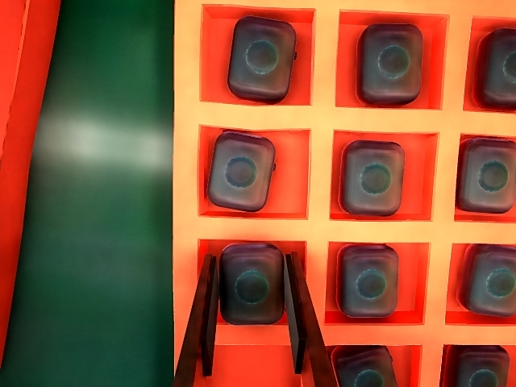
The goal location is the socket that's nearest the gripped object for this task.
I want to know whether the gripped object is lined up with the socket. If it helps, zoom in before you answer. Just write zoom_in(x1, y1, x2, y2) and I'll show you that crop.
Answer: zoom_in(160, 167, 380, 387)
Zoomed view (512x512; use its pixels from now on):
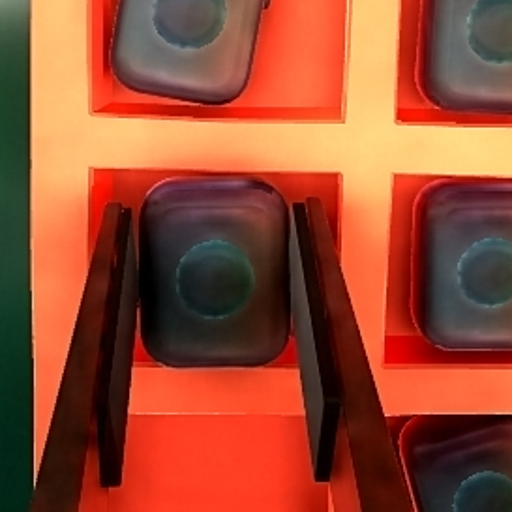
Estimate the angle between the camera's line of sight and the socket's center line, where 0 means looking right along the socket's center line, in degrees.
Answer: 22
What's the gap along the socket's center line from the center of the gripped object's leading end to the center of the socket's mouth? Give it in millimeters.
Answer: 2.3 mm
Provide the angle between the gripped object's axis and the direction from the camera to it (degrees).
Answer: 18
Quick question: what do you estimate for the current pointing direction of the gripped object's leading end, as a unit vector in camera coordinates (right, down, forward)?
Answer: [-0.02, -0.02, 1.00]
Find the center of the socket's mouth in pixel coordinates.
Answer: (215, 269)
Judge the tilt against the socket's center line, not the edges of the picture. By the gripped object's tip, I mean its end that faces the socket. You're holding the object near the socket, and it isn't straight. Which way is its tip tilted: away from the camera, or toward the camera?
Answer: away
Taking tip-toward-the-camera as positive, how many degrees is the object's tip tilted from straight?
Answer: -4 degrees
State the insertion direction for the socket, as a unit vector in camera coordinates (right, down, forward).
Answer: [-0.03, -0.08, 1.00]
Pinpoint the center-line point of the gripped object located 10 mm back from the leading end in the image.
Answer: (214, 276)
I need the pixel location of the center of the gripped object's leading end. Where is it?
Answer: (214, 264)
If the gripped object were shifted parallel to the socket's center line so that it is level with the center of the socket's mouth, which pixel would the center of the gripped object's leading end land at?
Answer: (214, 260)
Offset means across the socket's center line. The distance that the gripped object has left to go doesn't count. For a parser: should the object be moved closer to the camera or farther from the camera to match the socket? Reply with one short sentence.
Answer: It should be moved farther from the camera.
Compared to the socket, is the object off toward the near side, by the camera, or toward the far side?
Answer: Toward the near side, 2.4 mm.
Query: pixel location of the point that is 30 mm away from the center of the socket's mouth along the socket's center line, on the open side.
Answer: (217, 319)
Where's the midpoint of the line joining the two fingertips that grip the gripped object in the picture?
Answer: (214, 244)
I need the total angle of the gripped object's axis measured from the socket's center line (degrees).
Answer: 4
